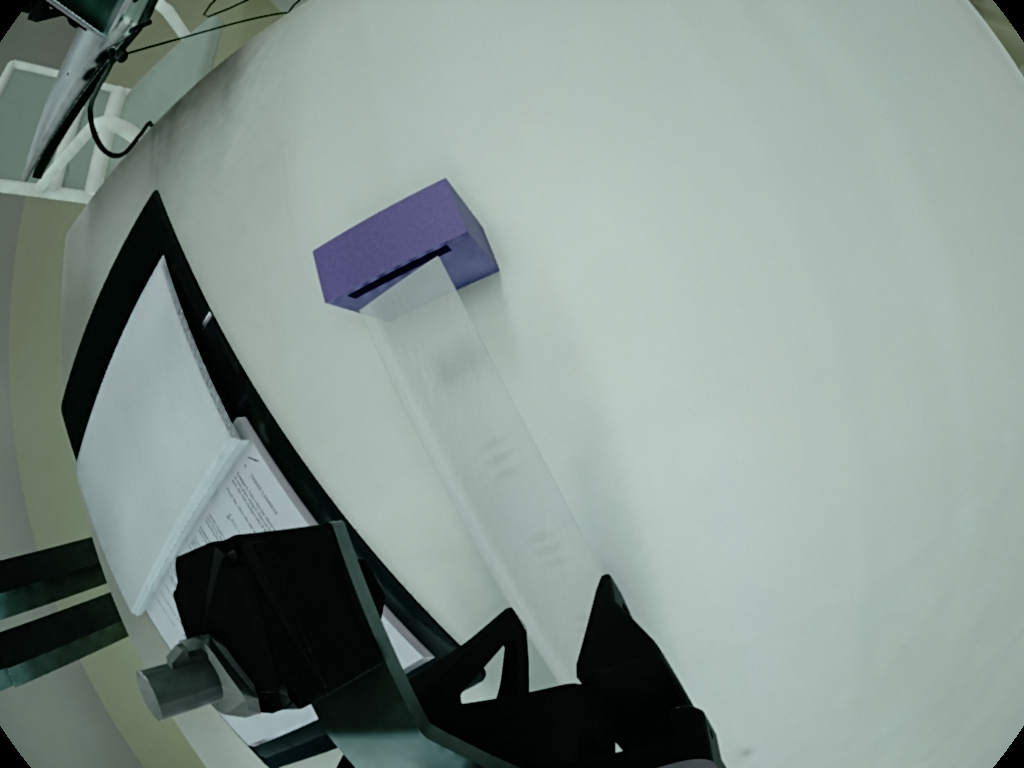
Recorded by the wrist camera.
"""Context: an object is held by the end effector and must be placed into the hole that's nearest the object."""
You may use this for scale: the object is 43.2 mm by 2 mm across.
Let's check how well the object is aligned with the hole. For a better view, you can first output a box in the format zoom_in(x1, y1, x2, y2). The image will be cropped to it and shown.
zoom_in(180, 160, 720, 700)
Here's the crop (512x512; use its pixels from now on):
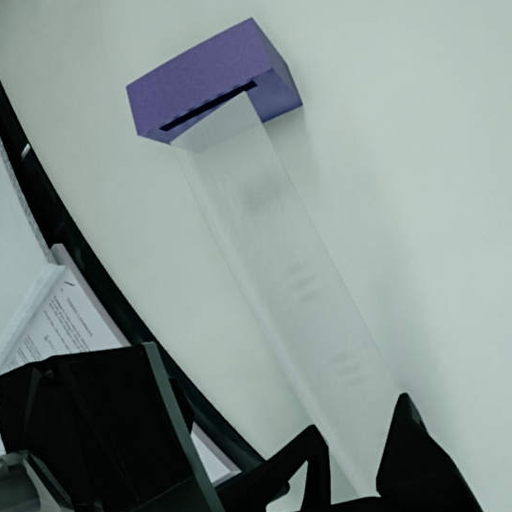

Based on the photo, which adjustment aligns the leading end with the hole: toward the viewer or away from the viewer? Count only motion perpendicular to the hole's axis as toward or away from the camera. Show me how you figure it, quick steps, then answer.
Leading end at x=206, y=117, hole at x=206, y=106
Gap along the axis ≈ 2.5 mm
Pushed straight in, it lands at x=204, y=113
Its miss has a component of 5.2 px away from the viewer
Scale that way ≈ 0.87 px/mm
Offset = 5.2 / 0.87 = 6.0 mm
Answer: toward

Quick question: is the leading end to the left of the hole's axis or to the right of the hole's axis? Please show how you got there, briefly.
Leading end at x=206, y=117, hole at x=206, y=106
Gap along the axis ≈ 2.5 mm
Pushed straight in, it lands at x=204, y=113
Its miss has a component of 3.8 px to the left
Scale that way ≈ 2.24 px/mm
Offset = 3.8 / 2.24 = 1.7 mm
Answer: left

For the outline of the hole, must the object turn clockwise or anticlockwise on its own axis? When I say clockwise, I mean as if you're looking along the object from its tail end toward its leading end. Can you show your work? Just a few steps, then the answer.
Across its leading end, its midline runs from x=171, y=143 to x=244, y=91
Matched to the hole, that would run from x=169, y=142 to x=246, y=92
So it's rolled about 4° anticlockwise
Answer: clockwise

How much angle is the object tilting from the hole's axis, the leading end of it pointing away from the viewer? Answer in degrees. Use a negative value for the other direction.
1

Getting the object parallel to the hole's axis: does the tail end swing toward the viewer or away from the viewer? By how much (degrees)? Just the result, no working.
1 deg away

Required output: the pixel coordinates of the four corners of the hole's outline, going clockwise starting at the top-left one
x=158, y=128, x=252, y=80, x=258, y=85, x=166, y=131

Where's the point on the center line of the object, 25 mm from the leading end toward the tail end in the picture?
x=228, y=165

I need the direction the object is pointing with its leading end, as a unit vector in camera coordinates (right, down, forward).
[-0.46, -0.89, 0.07]

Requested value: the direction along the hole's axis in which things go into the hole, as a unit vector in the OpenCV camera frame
[-0.35, -0.93, 0.07]

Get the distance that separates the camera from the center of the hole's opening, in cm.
18.0 cm

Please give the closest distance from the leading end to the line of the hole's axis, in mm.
6.3
